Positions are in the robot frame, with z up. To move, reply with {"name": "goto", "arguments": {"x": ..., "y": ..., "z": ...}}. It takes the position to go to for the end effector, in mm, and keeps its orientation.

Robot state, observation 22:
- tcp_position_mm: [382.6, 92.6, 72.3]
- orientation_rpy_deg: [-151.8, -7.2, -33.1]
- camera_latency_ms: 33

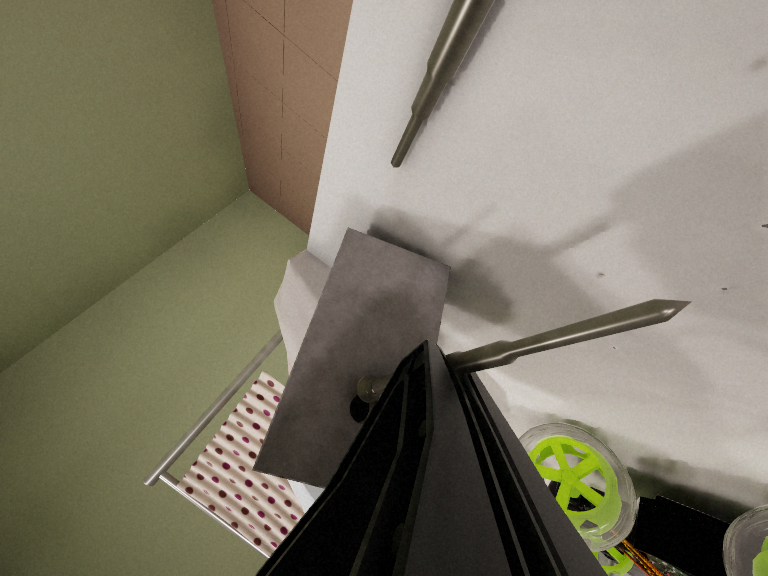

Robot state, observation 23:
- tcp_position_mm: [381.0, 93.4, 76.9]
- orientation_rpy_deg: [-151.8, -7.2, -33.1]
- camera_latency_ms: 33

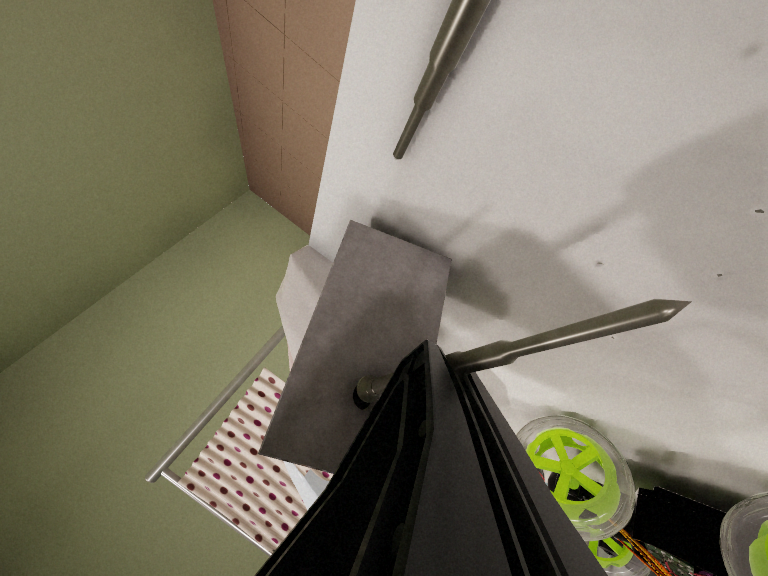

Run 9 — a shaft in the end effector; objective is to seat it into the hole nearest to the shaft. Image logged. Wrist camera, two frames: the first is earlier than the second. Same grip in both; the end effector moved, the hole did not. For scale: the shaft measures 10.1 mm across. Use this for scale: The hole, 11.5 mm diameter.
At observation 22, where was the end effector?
[382.6, 92.6, 72.3]
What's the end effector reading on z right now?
76.9
